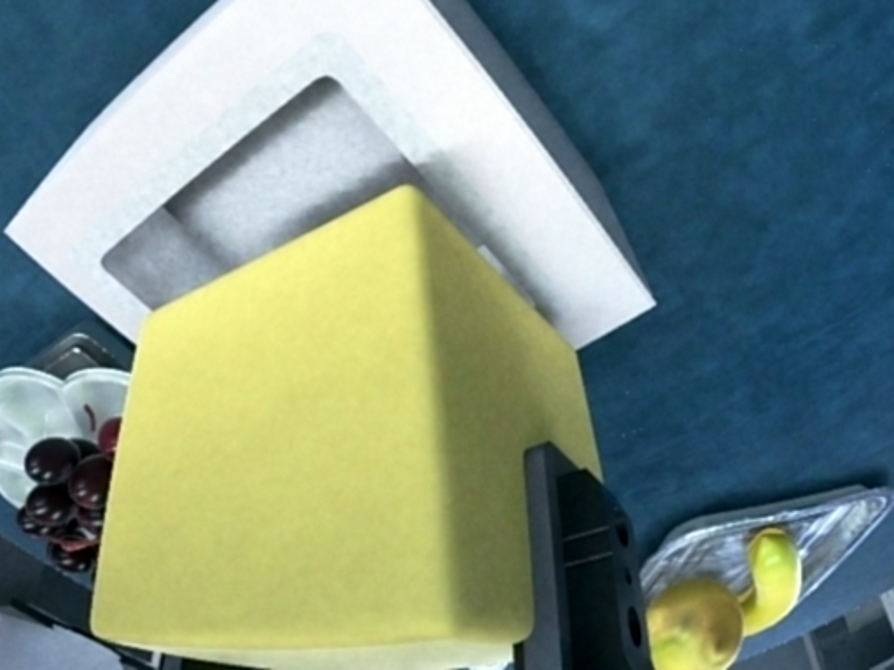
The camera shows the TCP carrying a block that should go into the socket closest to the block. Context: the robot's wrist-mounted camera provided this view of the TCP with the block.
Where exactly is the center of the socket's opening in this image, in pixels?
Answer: (311, 288)
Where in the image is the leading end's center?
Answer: (365, 335)
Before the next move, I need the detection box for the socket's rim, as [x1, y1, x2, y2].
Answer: [93, 69, 540, 429]
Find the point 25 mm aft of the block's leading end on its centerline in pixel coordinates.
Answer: (366, 440)
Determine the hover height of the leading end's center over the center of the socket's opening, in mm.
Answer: 10.4
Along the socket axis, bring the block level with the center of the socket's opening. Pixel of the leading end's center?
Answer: (367, 304)
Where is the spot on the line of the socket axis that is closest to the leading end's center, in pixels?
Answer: (307, 320)
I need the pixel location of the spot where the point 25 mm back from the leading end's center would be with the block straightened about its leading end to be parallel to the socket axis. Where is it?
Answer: (361, 426)
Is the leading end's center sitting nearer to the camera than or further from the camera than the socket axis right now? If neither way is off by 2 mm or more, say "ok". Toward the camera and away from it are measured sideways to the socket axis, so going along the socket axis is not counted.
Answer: Further
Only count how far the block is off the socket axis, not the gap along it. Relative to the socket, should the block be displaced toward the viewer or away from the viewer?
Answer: Toward the viewer
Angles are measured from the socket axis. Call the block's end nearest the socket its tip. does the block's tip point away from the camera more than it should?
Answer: no
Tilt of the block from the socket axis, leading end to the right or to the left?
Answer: Left
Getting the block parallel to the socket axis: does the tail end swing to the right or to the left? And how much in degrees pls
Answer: 3.7° left
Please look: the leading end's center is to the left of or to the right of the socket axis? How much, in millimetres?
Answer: 13.0 mm right
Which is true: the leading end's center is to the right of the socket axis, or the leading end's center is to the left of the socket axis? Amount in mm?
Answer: 13.0 mm right
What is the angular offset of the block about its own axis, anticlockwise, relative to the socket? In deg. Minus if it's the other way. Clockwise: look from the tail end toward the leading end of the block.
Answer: -3.6
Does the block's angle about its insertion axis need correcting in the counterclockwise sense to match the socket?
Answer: Yes.
